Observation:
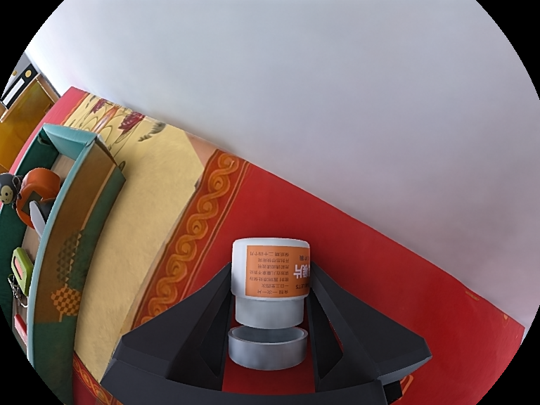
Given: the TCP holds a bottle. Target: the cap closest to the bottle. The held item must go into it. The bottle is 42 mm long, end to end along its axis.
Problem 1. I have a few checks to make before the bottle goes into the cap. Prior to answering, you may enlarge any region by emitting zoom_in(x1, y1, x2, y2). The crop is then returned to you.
zoom_in(170, 200, 360, 390)
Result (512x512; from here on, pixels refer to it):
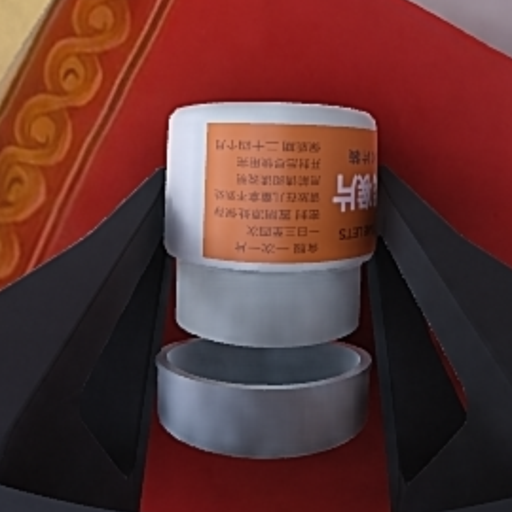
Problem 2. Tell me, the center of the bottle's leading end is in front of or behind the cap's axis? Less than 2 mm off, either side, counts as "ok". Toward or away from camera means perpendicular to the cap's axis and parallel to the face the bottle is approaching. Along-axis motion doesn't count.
ok
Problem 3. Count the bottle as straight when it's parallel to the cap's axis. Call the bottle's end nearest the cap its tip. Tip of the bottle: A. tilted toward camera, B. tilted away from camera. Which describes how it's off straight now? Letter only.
B
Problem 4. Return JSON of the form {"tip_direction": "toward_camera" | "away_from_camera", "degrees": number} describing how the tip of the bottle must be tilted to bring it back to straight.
{"tip_direction": "toward_camera", "degrees": 4}
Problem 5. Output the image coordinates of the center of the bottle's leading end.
(267, 319)
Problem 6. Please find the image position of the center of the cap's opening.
(263, 357)
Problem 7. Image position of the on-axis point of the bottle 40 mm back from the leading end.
(272, 124)
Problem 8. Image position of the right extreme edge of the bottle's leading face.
(357, 319)
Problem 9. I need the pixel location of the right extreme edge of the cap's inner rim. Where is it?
(359, 355)
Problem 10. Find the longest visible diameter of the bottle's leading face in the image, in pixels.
182 px
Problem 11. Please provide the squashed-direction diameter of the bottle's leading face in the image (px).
48 px
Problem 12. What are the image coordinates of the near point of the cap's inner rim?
(263, 385)
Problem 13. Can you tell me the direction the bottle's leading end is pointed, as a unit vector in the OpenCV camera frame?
[-0.03, 0.95, -0.30]
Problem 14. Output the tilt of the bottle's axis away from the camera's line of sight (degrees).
74°
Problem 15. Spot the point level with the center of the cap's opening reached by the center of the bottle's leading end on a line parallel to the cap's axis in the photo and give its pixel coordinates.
(266, 356)
